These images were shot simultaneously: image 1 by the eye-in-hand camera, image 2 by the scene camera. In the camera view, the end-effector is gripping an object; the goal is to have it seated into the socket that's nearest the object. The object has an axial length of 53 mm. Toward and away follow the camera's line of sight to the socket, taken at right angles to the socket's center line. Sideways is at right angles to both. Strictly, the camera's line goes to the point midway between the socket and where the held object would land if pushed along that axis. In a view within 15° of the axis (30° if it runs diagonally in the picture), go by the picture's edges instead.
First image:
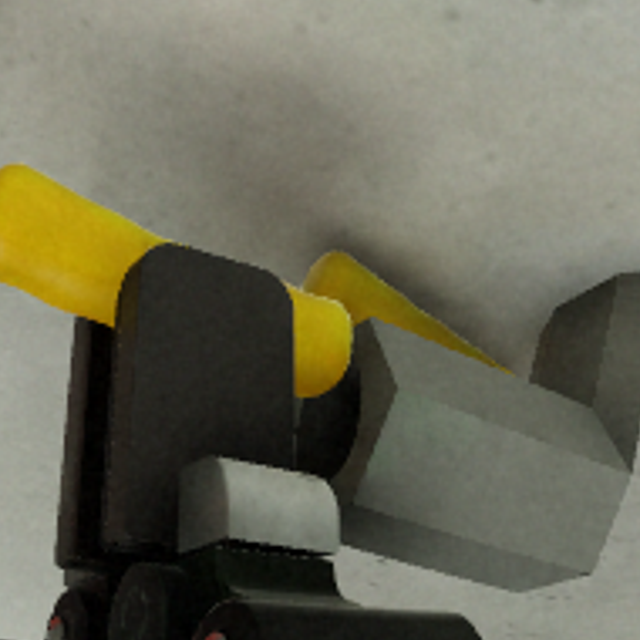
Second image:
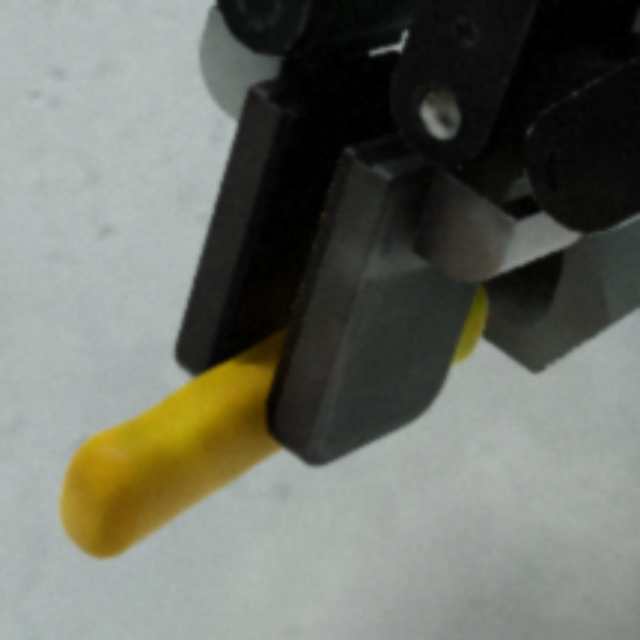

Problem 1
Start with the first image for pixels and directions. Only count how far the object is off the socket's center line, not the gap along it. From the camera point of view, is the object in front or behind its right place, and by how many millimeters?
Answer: Behind, 1.3 mm
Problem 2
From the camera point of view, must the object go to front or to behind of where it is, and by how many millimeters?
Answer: To front, 1.3 mm
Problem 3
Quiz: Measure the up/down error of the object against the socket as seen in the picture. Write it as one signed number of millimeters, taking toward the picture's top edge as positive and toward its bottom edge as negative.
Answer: +9.1 mm
